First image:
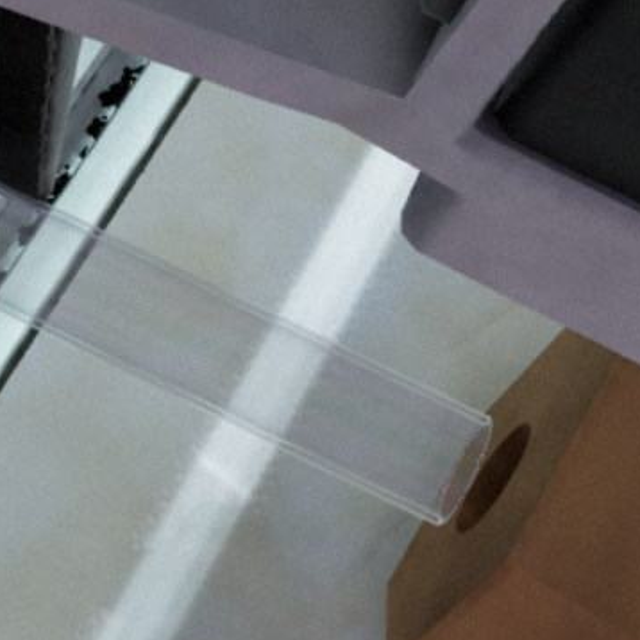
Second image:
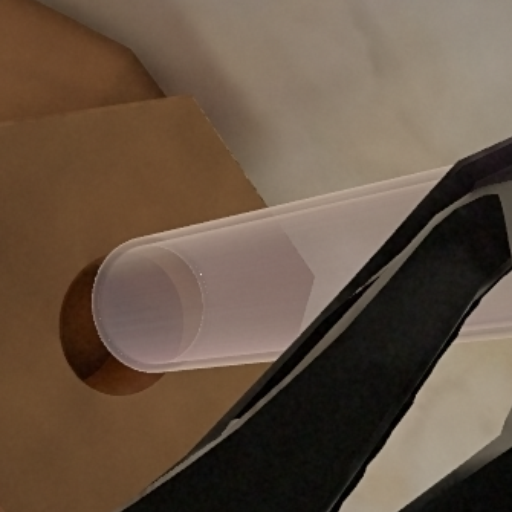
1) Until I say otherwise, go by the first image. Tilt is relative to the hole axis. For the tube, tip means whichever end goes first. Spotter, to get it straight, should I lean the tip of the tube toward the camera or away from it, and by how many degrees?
Away from the camera, 2°
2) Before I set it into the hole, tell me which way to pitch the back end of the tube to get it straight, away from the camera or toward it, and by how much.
Toward the camera by 2°
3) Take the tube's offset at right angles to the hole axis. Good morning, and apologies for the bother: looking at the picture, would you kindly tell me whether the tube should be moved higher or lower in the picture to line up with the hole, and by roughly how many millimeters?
Higher, by 1 mm
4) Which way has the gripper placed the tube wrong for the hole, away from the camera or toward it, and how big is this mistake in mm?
Away from the camera, 3 mm.
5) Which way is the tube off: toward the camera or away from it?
Away from the camera, 3 mm.
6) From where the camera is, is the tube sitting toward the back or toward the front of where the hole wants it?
back
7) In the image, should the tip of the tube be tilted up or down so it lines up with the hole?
down
